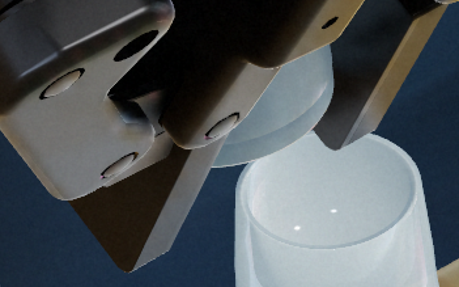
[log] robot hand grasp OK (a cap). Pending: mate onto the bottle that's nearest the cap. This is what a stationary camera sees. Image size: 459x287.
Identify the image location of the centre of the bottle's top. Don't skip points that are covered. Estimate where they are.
(328, 190)
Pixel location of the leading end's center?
(218, 94)
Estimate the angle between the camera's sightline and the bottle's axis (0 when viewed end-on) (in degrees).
48.5°
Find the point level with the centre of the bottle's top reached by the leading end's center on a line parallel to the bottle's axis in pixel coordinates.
(228, 193)
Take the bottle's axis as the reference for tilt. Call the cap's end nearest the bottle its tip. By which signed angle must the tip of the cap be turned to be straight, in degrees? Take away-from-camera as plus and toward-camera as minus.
+2.0°
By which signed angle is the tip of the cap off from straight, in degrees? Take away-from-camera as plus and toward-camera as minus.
-2.0°
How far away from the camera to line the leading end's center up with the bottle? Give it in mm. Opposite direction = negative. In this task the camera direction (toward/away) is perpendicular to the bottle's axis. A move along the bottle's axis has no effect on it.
-1.2
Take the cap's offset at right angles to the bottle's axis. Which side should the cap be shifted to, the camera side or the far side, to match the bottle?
The camera side, 1.2 mm.
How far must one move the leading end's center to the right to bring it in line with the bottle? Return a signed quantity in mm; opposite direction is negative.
13.1
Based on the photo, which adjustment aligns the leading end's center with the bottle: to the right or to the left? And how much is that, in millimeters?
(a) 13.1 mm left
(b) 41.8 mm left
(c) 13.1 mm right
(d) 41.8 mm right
c
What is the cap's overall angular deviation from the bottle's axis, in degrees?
2.5°
